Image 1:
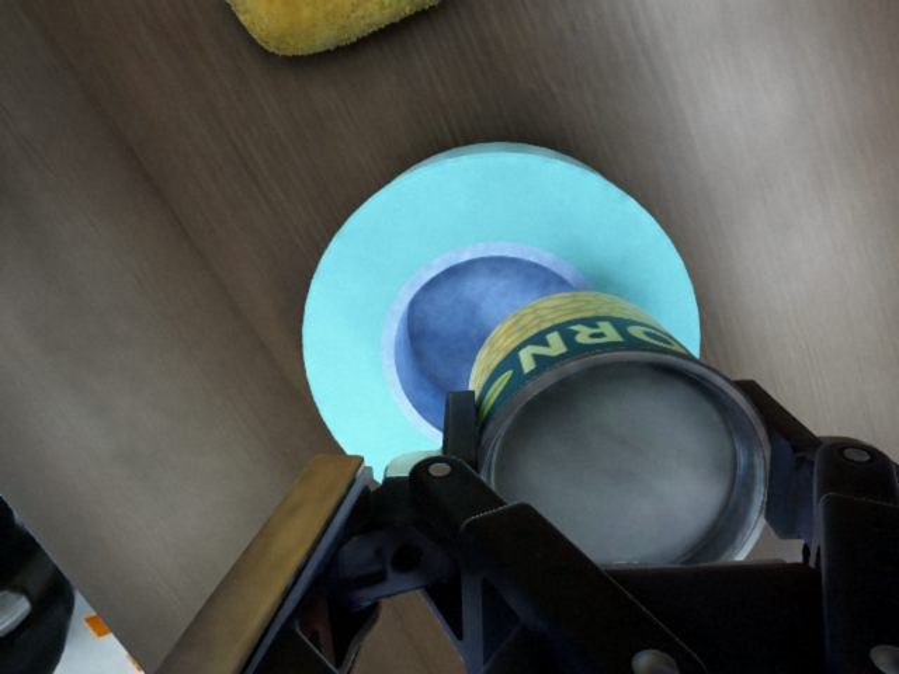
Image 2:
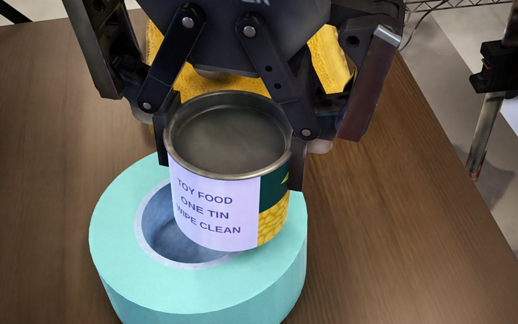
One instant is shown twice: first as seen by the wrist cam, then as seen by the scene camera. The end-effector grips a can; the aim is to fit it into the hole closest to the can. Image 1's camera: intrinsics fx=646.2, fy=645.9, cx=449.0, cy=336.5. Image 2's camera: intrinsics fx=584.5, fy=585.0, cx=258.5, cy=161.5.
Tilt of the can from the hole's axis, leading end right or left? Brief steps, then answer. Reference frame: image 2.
Leading end at (231, 206)
50 mm back along its center line: (231, 139)
If it were straight, that would be at (223, 141)
The difference has a component of 8.2 px right
At about 2.01 px/mm, that's 8.2 / 2.01 = 4.1 mm
Its tail end leans asin(4.1 / 50) = 5° that way, so its leading end points left
=> left
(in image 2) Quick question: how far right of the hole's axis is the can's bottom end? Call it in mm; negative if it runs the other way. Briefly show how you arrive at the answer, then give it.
Leading end at (231, 206), hole at (198, 215)
Gap along the axis ≈ 19.7 mm
Pushed straight in, it lands at (233, 228)
Its miss has a component of 33.2 px right
Scale that way ≈ 1.7 px/mm
Offset = 33.2 / 1.7 = 19.5 mm
=> 19.5
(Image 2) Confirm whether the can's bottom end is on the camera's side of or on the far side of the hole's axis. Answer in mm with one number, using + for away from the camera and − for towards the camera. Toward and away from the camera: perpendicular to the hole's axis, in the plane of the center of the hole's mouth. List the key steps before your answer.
Image 2: leading end at (231, 206), hole at (198, 215)
Image 1: leading end at (574, 394), hole at (496, 357)
Let g be the gap along the axis, d the offset away from image 2's camera, and s the offset to the right in image 2
s ≈ 19.5 mm
In image 2 it looks 1.6 mm out along the axis: 0.64 g + 0.77 d - 0.03 s = 1.6
In image 1 it looks 10.8 mm out along the axis: 0.37 g - 0.83 d - 0.4 s = 10.8
Solving: g = 19.8 mm, d = -13.6 mm
=> -13.6
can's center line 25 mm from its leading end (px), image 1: (592, 431)
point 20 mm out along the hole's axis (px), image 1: (496, 382)
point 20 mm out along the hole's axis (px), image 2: (194, 193)
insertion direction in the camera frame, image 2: [0.05, 0.70, 0.72]
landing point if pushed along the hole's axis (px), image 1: (568, 368)
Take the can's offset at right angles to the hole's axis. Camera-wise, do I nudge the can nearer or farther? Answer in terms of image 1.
nearer
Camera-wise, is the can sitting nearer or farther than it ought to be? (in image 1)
farther
